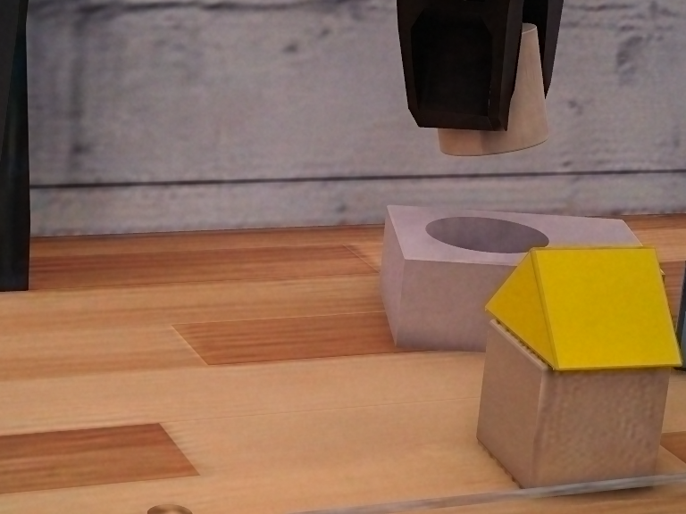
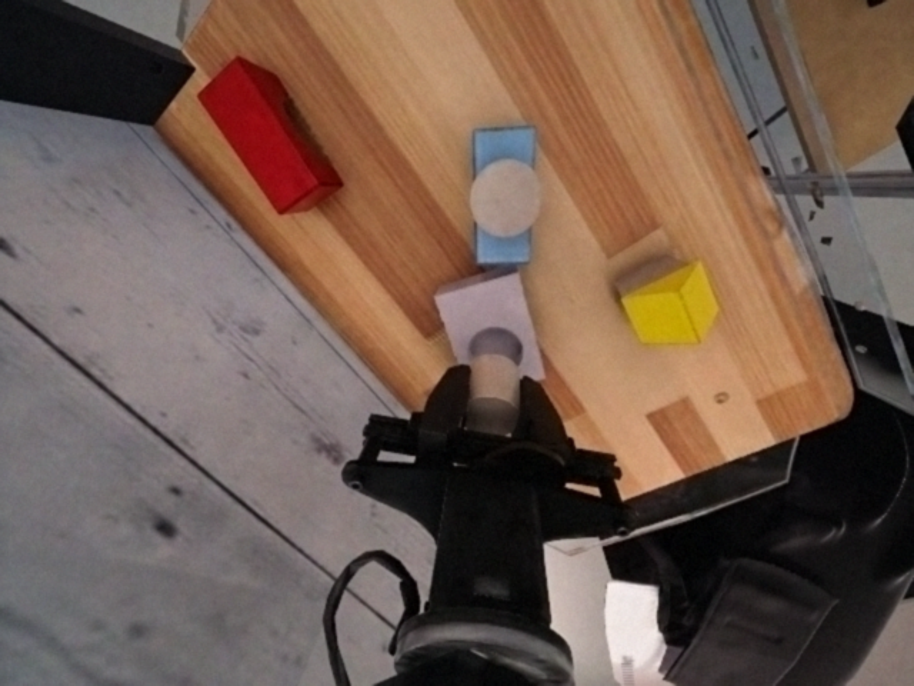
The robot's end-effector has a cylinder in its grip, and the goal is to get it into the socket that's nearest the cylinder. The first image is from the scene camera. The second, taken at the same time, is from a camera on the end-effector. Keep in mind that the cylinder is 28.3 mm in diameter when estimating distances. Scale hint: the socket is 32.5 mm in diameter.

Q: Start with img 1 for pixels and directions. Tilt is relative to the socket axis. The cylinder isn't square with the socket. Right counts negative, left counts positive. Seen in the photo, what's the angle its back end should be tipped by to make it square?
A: -13°
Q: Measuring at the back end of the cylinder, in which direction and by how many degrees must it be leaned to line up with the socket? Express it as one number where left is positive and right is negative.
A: -13°
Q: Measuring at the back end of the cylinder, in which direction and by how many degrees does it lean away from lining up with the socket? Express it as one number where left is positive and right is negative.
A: +13°
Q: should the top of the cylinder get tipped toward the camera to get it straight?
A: yes
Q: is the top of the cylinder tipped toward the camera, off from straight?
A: no
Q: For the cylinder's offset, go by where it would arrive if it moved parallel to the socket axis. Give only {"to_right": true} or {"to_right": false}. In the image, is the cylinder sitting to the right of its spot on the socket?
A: {"to_right": false}
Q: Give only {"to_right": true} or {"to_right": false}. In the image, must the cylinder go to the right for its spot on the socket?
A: {"to_right": true}
